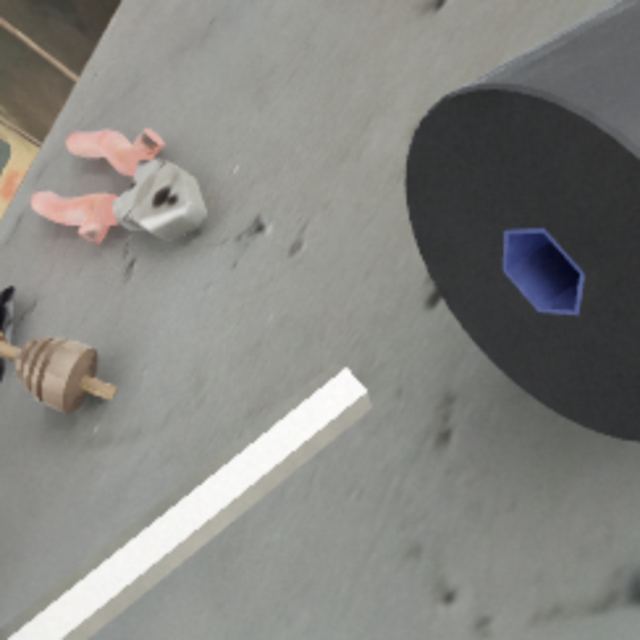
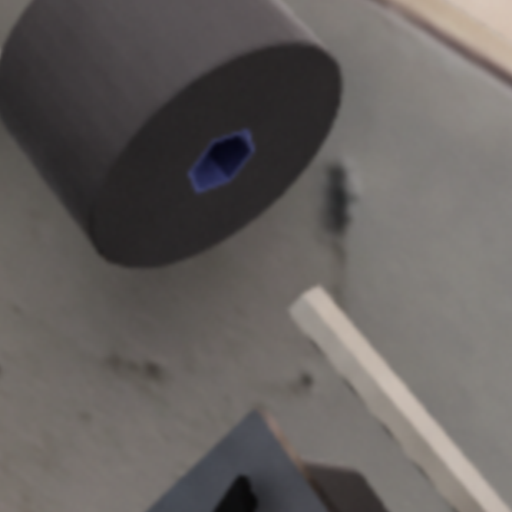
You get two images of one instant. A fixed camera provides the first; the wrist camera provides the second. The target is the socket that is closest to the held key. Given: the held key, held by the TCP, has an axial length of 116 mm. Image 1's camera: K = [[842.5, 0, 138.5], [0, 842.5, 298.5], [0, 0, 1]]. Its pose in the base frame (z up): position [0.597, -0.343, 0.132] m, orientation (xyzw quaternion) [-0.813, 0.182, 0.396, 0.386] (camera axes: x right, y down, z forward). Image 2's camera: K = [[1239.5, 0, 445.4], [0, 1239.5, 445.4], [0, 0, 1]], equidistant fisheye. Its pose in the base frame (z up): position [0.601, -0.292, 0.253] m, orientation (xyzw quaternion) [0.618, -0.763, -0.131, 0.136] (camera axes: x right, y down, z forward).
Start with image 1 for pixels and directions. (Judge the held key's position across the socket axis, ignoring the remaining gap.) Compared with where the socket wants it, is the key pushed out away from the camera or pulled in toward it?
Pushed out
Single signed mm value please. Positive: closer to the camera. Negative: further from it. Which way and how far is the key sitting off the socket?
-5.5
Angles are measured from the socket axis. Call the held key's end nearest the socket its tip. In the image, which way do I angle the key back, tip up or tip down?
Tip down
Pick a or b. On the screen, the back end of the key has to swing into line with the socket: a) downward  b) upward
b
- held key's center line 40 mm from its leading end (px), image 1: (98, 594)
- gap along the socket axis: 26.5 mm
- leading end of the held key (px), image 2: (303, 300)
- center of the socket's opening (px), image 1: (540, 271)
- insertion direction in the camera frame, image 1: [0.85, -0.49, 0.20]
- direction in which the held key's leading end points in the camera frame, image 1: [0.78, -0.61, 0.12]
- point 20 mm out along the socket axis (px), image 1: (414, 353)
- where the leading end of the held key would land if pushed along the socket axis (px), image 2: (208, 186)
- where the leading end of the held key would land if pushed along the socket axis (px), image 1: (516, 280)
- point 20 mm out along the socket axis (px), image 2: (294, 246)
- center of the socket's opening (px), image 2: (221, 161)
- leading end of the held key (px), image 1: (352, 384)
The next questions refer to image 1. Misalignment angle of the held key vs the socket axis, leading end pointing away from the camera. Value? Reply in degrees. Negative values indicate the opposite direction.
-6
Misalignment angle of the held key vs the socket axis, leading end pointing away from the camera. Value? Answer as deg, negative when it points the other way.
-6
